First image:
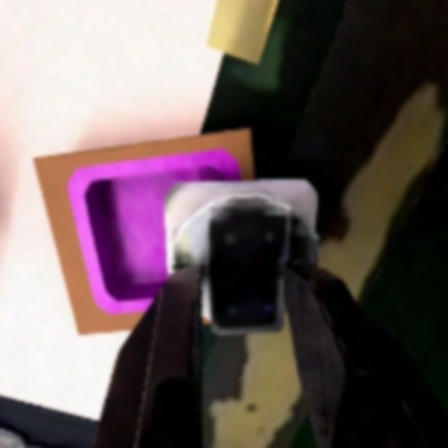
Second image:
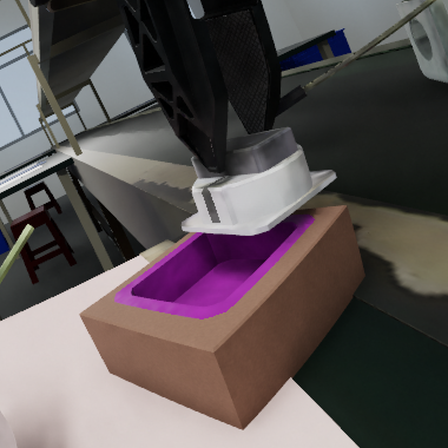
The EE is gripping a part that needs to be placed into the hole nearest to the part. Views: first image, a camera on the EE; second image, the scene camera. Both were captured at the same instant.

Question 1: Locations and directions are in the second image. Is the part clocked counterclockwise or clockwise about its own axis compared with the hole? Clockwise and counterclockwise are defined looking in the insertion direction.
Clockwise

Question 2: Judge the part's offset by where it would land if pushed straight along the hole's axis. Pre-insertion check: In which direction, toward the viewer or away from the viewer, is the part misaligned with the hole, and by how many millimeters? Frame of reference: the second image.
Away from the viewer, 16.1 mm

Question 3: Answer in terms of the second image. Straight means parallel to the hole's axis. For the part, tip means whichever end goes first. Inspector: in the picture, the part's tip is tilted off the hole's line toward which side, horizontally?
Left

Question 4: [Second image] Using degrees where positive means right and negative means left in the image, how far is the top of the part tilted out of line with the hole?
3.1°

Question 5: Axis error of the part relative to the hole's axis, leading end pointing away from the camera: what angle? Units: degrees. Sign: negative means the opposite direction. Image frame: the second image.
-1.2

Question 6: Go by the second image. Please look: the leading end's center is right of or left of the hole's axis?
Right
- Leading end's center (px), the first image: (239, 247)
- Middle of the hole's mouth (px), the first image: (162, 237)
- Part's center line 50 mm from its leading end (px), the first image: (261, 321)
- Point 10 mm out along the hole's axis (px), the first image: (157, 246)
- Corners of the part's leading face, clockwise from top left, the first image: (163, 181), (316, 178), (307, 305), (170, 309)
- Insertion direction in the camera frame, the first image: [0.05, -0.28, 0.96]
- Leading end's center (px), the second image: (260, 206)
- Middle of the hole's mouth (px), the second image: (213, 259)
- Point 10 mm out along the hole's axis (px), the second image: (203, 235)
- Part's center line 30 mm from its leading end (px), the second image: (234, 132)
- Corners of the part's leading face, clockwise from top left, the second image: (176, 234), (258, 182), (343, 176), (262, 240)
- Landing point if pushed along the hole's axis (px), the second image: (265, 220)
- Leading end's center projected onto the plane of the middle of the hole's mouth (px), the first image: (238, 241)

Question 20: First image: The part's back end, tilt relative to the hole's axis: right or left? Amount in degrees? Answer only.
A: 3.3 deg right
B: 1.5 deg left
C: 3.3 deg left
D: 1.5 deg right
A

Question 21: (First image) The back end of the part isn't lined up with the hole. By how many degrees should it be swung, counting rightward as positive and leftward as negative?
-3.3°
